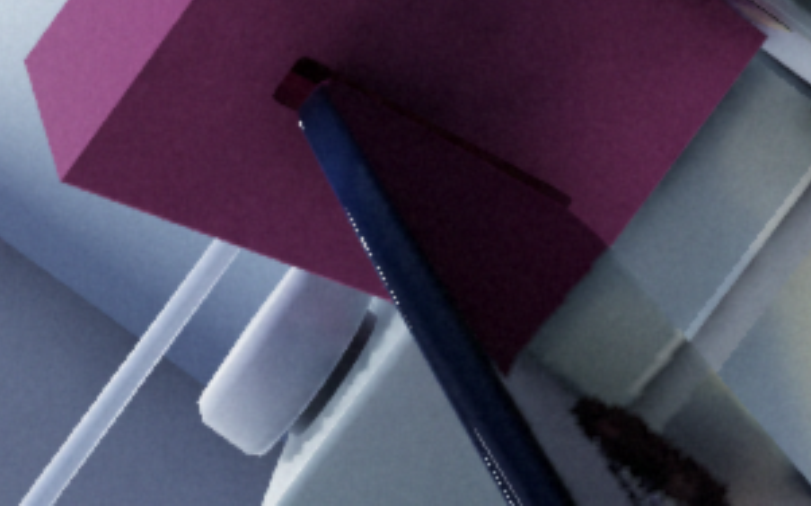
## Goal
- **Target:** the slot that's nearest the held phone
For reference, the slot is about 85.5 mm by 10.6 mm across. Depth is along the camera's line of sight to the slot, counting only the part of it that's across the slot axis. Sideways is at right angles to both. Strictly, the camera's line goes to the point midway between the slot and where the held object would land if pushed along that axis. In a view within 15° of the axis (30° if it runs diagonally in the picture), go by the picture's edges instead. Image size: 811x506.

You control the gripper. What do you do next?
Tilt the held phone's tail end 2.5° right and 4.1° farther from the camera, pivoting on its leading end. Then push it straight in.
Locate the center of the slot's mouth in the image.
(439, 154)
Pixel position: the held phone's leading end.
(447, 161)
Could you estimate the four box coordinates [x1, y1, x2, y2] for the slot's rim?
[268, 53, 574, 233]
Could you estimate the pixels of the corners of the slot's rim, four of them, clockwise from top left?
(302, 53), (574, 198), (548, 233), (268, 98)
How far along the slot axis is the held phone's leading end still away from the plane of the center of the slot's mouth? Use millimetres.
3.0 mm
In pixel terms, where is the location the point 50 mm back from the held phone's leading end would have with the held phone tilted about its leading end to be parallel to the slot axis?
(578, 315)
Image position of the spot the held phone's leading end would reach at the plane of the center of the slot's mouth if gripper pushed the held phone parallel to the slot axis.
(440, 153)
